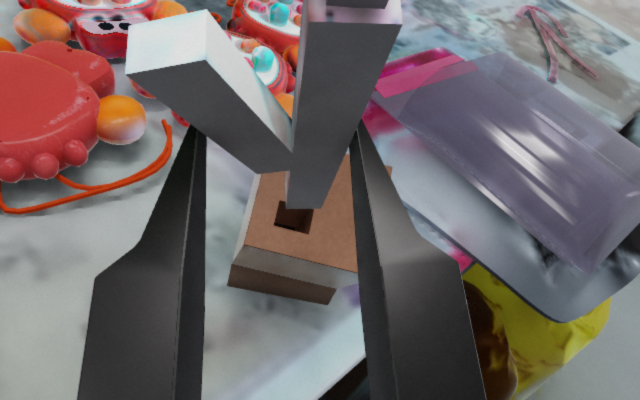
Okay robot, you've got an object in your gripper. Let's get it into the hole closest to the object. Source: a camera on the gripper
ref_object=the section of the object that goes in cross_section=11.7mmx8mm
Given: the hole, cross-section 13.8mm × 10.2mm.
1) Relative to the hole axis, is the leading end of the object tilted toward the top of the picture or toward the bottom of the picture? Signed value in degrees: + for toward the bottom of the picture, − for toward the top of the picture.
-1
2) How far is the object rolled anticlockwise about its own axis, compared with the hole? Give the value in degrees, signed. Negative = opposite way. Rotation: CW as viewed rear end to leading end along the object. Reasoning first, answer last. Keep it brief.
Across its leading end, its midline runs from [285, 196] to [320, 196]
Matched to the hole, that would run from [285, 192] to [320, 200]
So it's rolled about 14° anticlockwise
Final answer: 14
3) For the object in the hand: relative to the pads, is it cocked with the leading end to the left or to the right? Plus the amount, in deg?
2° left
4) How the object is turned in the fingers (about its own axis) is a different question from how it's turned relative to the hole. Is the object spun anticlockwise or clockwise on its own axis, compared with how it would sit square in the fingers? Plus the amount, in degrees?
1° clockwise
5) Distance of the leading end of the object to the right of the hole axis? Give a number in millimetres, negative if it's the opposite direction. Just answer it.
-4.1
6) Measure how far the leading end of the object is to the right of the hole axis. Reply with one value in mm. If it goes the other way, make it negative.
-4.1
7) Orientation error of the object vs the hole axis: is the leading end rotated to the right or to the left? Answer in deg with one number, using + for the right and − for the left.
9
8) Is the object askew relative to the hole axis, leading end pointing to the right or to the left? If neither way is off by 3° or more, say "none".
right
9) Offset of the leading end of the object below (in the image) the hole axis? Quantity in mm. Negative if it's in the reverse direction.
1.2
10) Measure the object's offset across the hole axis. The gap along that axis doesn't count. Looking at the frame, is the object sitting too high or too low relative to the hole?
Too low
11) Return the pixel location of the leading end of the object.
[303, 196]
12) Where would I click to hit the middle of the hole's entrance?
[294, 217]
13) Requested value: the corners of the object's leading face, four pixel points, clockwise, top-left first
[285, 184], [320, 184], [321, 208], [285, 209]
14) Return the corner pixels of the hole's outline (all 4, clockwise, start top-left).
[279, 200], [314, 209], [308, 234], [273, 225]
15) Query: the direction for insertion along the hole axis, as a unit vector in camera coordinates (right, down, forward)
[-0.27, 0.27, 0.93]
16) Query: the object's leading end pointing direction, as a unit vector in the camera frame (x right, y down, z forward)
[-0.12, 0.25, 0.96]
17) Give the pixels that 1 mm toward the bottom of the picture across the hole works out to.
2.6
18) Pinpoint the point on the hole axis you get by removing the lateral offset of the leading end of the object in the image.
[315, 193]
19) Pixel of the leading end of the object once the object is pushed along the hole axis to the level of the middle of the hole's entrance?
[283, 219]
